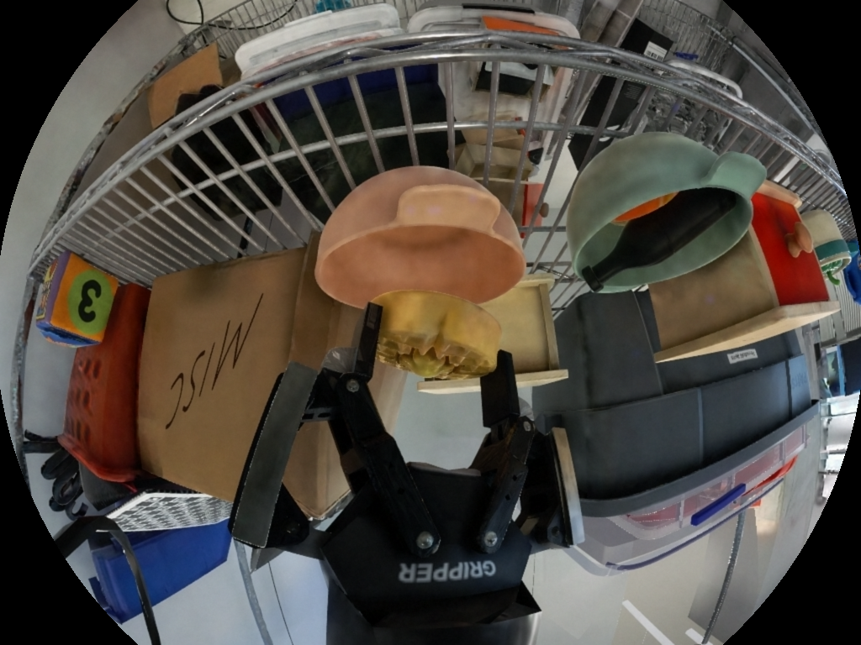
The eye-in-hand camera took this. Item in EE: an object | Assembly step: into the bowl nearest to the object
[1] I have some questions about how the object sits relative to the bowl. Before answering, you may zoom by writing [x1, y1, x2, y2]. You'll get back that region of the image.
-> [180, 80, 640, 540]
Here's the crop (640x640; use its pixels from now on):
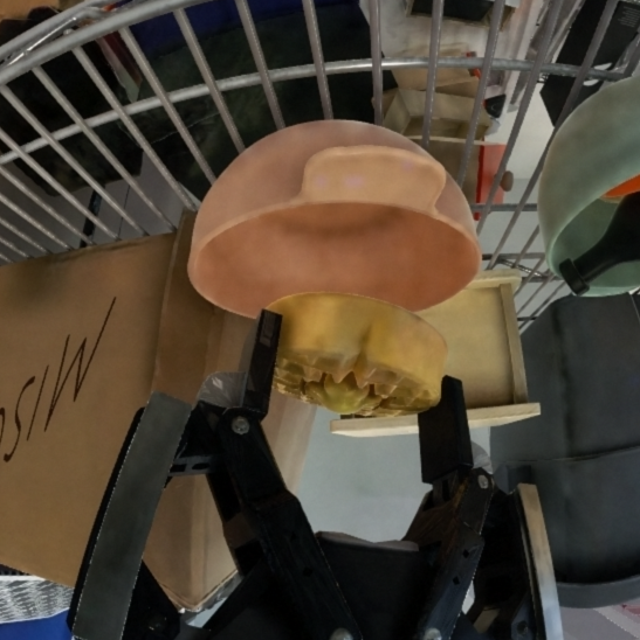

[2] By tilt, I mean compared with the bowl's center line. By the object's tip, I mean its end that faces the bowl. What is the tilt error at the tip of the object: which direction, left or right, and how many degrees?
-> Right, 13°

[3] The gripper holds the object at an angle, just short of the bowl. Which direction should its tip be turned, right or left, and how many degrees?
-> Left, 13 degrees

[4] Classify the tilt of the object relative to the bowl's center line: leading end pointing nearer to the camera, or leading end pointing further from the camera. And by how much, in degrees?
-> Further, 9°

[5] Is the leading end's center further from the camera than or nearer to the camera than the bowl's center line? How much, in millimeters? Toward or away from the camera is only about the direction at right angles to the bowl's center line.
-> Further, 1 mm
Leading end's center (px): x=354, y=337
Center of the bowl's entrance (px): x=335, y=282
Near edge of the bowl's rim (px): x=328, y=203
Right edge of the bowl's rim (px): x=472, y=276
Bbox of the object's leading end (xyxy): [264, 288, 446, 371]
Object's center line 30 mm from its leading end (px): x=339, y=410
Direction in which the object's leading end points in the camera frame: [0.18, -0.90, 0.40]
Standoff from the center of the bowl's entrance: 24 mm
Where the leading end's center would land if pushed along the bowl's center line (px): x=350, y=282
